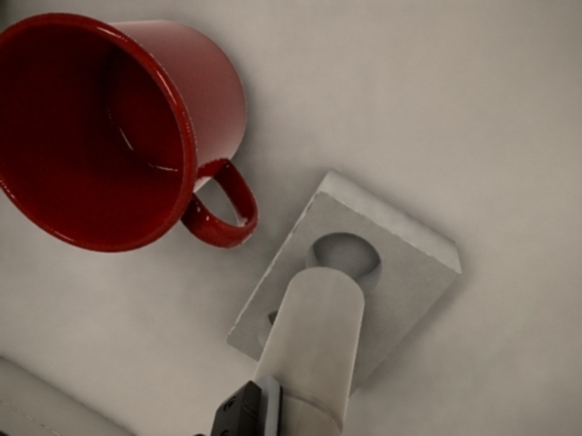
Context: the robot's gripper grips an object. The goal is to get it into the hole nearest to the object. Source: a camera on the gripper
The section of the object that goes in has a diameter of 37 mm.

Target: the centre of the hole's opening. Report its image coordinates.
(342, 266)
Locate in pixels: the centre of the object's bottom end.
(326, 294)
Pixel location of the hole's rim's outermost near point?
(351, 233)
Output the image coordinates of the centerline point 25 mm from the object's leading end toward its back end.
(315, 333)
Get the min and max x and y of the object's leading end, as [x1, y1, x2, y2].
[290, 265, 364, 321]
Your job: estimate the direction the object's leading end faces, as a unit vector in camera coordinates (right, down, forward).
[0.25, -0.54, 0.80]
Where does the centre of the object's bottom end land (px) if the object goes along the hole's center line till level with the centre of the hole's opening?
(329, 281)
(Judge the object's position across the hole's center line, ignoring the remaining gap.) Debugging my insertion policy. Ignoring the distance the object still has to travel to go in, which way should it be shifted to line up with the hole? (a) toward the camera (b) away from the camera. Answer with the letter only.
a
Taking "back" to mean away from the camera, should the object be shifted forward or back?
forward
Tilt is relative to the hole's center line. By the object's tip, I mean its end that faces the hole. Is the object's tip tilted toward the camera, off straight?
Yes.
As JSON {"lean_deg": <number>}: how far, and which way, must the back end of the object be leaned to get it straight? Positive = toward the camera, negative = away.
{"lean_deg": 10}
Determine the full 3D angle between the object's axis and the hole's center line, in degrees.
10°
